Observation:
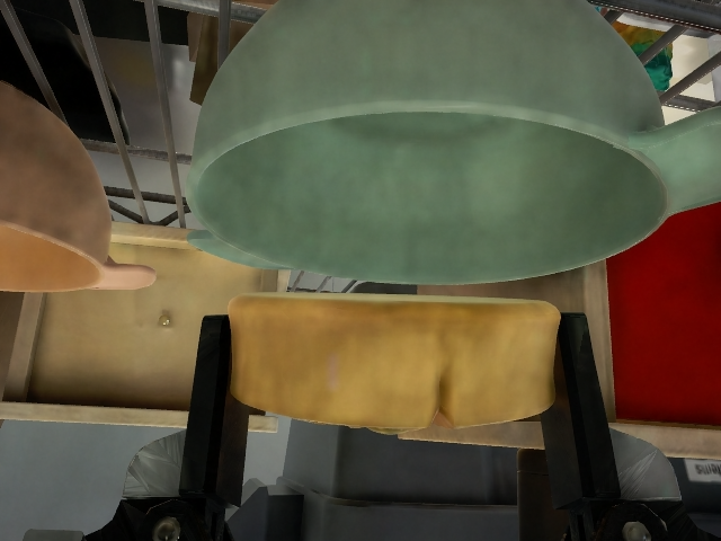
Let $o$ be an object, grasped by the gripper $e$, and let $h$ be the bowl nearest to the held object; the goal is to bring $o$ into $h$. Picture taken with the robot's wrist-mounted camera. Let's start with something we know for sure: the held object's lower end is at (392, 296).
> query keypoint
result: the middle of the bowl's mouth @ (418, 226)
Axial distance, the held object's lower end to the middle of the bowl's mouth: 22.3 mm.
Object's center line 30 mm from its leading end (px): (389, 427)
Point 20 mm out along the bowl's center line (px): (416, 300)
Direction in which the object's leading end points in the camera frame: [0.03, -1.00, 0.02]
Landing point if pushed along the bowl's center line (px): (395, 206)
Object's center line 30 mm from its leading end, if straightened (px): (387, 431)
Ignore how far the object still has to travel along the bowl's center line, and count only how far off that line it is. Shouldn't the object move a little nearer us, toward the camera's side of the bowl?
No
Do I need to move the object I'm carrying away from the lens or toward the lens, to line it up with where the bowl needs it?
I need to move it away from the lens.
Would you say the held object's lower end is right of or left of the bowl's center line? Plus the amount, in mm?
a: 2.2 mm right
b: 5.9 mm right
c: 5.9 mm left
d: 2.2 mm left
c
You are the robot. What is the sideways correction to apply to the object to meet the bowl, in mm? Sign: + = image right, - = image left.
+5.9 mm
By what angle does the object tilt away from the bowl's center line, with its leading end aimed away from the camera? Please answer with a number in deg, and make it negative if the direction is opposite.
-14
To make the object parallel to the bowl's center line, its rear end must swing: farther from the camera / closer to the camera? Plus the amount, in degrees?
Closer, 14°
